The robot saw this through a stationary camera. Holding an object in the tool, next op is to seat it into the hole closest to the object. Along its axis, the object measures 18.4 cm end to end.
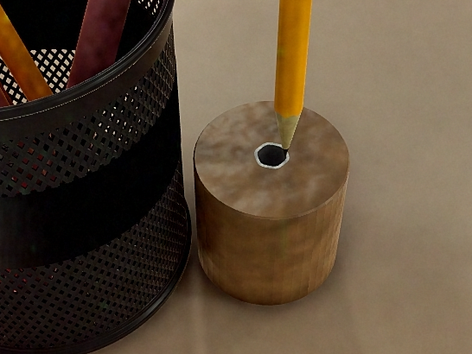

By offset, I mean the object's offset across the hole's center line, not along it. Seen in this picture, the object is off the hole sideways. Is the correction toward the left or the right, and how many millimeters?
Toward the left, 4 mm
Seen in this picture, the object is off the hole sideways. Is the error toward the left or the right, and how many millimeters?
Toward the right, 4 mm
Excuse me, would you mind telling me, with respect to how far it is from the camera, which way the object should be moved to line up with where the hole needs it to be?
Farther from the camera
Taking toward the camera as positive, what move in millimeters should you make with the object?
-1 mm
